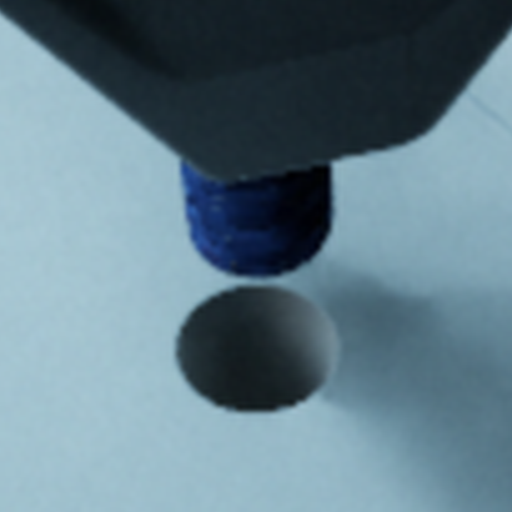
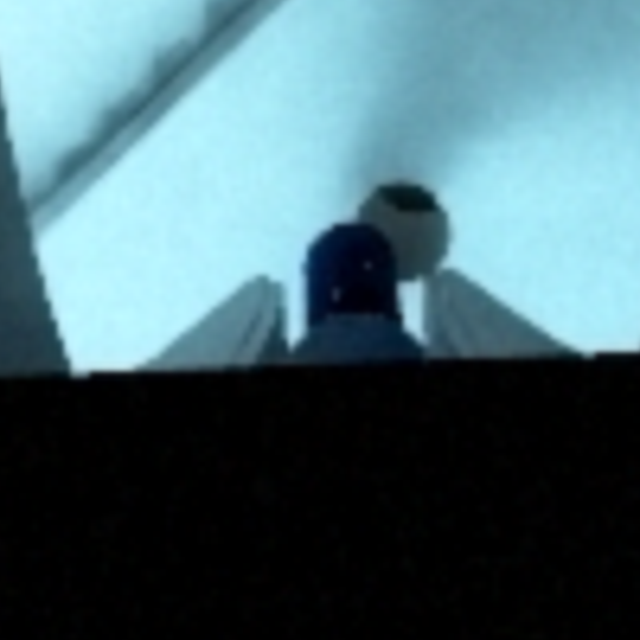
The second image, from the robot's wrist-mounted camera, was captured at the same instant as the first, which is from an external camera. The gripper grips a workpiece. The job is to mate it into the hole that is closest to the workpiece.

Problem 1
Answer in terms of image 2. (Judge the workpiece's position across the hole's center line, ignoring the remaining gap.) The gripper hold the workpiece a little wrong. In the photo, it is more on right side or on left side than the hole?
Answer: Left side
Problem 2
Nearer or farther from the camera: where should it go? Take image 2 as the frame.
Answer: nearer
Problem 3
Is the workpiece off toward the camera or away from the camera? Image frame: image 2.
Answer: away from the camera
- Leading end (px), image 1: (260, 217)
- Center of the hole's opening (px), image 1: (257, 346)
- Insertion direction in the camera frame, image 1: [-0.06, 0.64, 0.77]
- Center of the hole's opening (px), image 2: (402, 232)
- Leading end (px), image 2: (349, 265)
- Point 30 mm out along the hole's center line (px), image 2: (368, 411)
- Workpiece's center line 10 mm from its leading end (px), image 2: (352, 322)
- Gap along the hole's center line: 6.6 mm
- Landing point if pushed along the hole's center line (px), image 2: (358, 231)
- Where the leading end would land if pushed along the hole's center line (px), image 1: (263, 290)
